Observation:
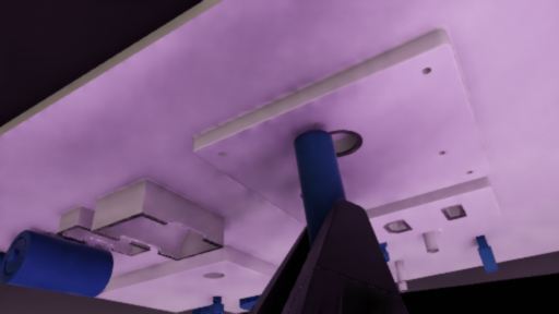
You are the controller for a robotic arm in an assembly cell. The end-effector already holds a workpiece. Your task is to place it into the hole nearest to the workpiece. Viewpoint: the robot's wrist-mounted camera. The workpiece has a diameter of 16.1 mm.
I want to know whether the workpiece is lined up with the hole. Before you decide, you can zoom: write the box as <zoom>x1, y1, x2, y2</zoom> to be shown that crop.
<zoom>240, 100, 420, 280</zoom>
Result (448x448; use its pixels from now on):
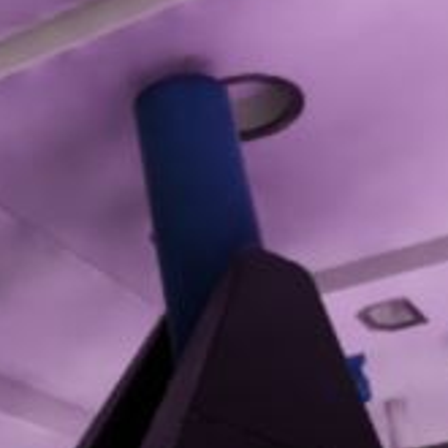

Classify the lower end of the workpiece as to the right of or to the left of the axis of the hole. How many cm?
1.01 cm left

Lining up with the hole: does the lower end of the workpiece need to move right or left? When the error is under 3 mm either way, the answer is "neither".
right

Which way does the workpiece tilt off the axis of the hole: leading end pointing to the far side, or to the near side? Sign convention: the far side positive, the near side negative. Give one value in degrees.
1

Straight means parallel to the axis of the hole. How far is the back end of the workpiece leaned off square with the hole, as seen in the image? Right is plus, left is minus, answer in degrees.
3°

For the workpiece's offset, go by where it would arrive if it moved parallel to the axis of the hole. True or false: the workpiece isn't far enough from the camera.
True

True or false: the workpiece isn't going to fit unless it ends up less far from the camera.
False

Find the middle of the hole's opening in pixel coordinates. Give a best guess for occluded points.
[241, 110]

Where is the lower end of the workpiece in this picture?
[180, 100]

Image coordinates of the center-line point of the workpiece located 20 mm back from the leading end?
[201, 205]

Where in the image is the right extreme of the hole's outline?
[290, 102]

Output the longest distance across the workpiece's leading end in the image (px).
98

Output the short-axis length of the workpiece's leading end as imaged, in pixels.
55

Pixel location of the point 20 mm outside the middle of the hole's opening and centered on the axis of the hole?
[258, 209]

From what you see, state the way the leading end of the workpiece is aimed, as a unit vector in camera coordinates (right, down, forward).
[-0.11, -0.83, 0.54]

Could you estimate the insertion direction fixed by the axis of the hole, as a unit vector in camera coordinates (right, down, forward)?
[-0.06, -0.85, 0.53]

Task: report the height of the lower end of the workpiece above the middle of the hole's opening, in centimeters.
0.48

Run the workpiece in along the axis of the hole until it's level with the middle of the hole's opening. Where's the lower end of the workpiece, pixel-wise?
[177, 77]

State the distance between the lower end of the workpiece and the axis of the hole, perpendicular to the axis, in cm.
1.65
